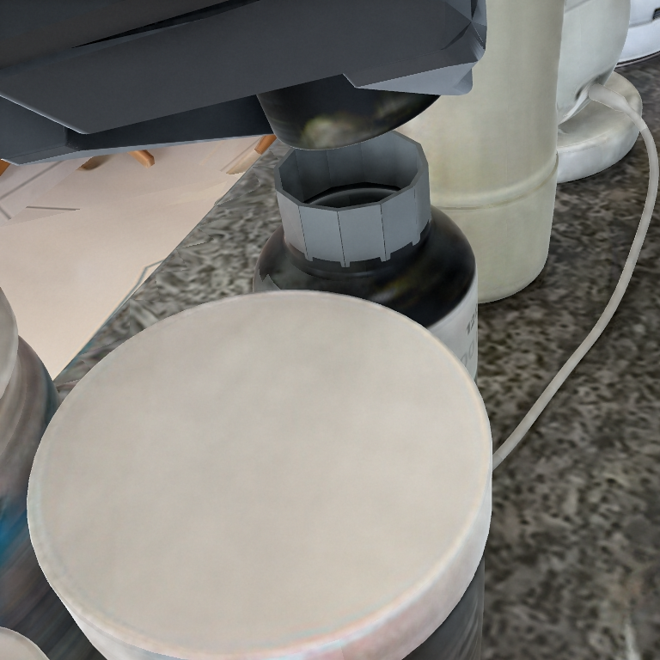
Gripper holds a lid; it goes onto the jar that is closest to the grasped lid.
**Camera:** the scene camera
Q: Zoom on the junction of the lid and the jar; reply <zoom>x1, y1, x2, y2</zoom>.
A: <zoom>170, 0, 550, 380</zoom>
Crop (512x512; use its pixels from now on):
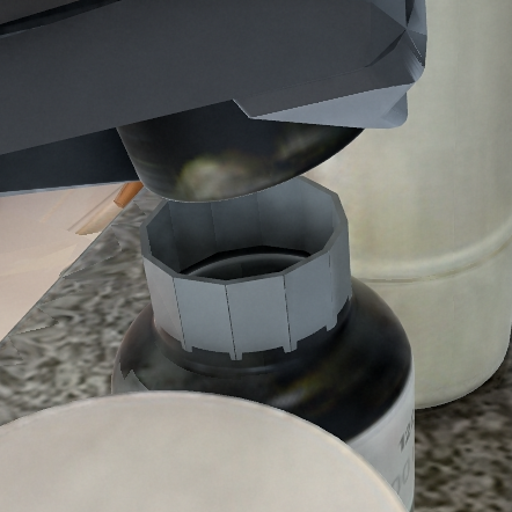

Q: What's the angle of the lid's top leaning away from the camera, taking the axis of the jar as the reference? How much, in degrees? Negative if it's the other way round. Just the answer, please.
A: 2

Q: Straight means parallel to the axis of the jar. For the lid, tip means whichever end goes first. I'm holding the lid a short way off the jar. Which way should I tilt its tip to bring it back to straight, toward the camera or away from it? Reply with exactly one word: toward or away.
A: away

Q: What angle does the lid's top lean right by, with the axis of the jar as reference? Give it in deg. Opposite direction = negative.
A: -13

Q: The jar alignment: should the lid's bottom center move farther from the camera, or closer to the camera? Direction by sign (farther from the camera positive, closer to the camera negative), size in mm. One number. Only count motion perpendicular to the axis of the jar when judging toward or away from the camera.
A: 2.4

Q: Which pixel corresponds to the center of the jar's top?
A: [241, 224]

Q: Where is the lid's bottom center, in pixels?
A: [259, 130]

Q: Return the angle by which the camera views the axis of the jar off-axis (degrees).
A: 59 degrees

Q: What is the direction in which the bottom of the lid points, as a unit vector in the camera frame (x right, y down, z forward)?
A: [0.35, 0.70, 0.62]

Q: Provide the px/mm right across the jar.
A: 5.1

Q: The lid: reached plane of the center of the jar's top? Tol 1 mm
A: No

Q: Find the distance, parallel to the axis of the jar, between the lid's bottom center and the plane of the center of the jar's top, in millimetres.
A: 20.0 mm

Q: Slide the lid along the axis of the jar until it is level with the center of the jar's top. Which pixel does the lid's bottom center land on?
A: [269, 227]
